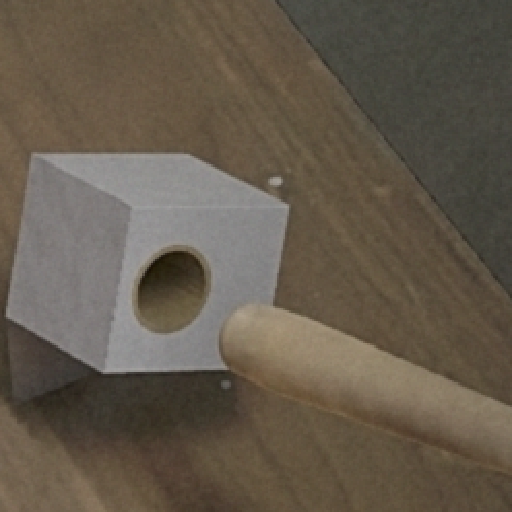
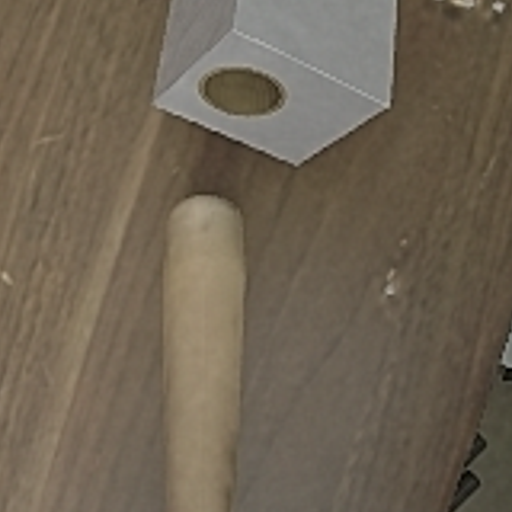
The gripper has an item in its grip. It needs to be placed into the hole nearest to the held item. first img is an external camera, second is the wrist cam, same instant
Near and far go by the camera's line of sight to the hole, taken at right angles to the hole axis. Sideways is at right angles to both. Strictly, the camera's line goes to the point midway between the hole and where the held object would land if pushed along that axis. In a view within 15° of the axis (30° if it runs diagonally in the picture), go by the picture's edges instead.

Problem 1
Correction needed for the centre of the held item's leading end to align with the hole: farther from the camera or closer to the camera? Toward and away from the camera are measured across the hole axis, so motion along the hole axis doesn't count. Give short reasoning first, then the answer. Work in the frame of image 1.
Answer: Image 1: leading end at (239, 334), hole at (171, 289)
Image 2: leading end at (205, 205), hole at (242, 92)
Let g be the gap along the axis, d the offset away from image 1's camera, and s the offset downward in image 1
s ≈ 1.5 mm
In image 1 it looks 16.6 mm out along the axis: 0.63 g + 0.78 d = 16.6
In image 2 it looks -4.1 mm across the axis (right is positive): 0.63 d - 0.78 s = -4.1
Solving: g = 32.1 mm, d = -4.7 mm
Answer: Farther

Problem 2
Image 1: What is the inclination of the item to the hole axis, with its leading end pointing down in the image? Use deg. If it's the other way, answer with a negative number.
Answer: 5

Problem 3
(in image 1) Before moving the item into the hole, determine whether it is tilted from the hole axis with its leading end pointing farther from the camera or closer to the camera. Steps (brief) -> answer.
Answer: If it were straight, the item would be seen about 40° from end-on
It's seen about 45° from end-on
Its rear end leans 45 - 40 = 5° farther from the camera, so its leading end points closer to the camera
Answer: Closer
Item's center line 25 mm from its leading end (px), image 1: (320, 366)
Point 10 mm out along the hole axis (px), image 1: (197, 303)
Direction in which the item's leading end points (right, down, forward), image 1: [-0.62, -0.27, 0.74]
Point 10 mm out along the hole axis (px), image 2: (236, 128)
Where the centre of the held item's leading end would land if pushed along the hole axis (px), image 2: (224, 82)
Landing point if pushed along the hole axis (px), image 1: (153, 287)
